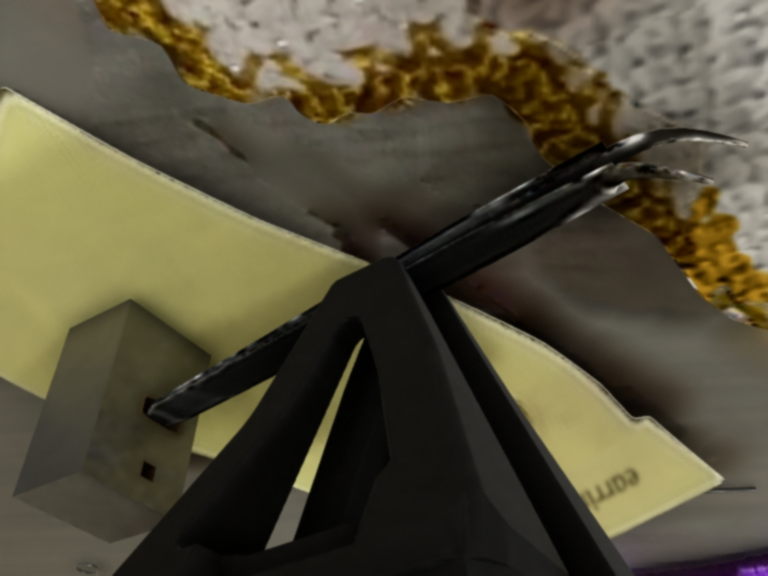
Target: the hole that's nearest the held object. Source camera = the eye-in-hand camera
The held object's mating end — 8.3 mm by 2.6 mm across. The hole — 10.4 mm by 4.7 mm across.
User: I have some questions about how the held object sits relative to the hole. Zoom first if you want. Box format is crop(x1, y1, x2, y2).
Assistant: crop(80, 290, 290, 500)
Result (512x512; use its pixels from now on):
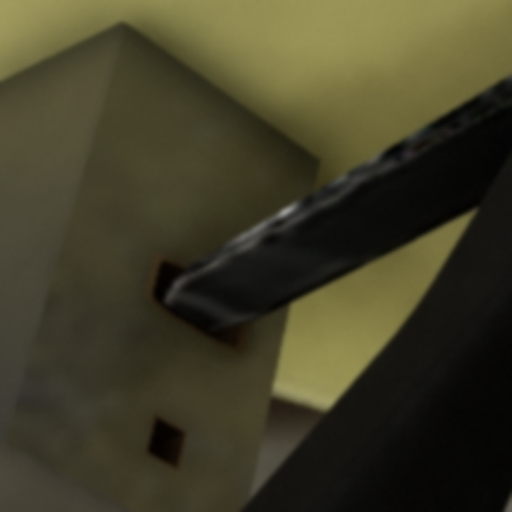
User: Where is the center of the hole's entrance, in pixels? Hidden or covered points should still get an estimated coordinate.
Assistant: (199, 304)
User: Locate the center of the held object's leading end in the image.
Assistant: (190, 310)
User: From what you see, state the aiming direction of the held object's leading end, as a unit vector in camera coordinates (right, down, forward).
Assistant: [-0.81, 0.44, 0.38]
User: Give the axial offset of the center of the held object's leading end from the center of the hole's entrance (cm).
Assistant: 0.3 cm
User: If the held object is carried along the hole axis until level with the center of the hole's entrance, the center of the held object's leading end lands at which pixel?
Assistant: (165, 320)
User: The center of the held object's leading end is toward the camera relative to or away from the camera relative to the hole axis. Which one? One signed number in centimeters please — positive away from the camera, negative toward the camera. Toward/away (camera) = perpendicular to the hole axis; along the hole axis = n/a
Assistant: -0.5
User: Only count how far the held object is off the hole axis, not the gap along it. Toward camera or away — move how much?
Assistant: 5 mm away from the camera.
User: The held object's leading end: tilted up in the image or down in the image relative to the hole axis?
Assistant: down
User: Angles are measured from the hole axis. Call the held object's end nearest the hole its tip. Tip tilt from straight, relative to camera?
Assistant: 6° toward the camera.
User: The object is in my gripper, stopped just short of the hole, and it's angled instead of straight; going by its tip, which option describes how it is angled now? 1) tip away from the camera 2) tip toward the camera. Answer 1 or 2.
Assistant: 2
